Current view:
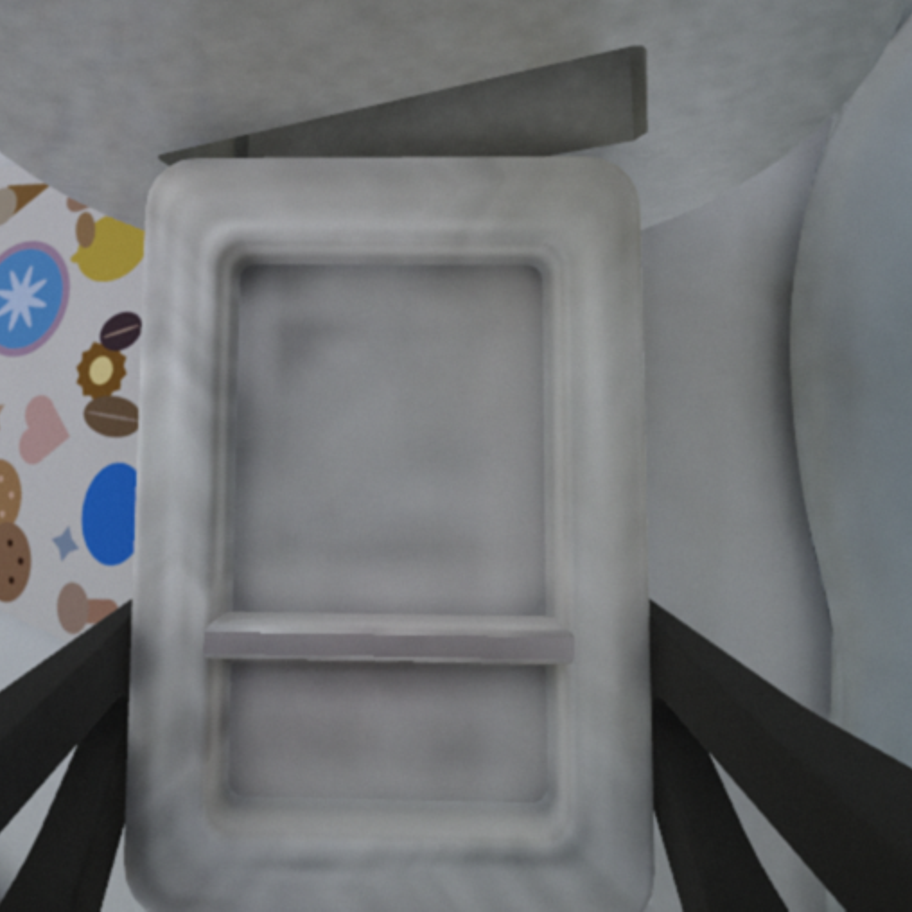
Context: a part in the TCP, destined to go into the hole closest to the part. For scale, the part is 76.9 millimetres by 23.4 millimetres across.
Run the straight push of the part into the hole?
Not yet. Tilt the part's tail end 3° to the near side, pivoting on its leading end. Twist it 21° counterclockwise, as seen from its tail end. Shift the part 2.7 mm to the near side. Then push it straight in.
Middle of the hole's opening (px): x=392, y=147
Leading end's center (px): x=390, y=182
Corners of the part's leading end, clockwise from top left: x=165, y=153, x=620, y=152, x=577, y=206, x=206, y=206
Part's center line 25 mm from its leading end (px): x=389, y=326
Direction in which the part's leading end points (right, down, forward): [0.01, -1.00, 0.07]
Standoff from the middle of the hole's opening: 4.9 mm
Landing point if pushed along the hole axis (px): x=390, y=155
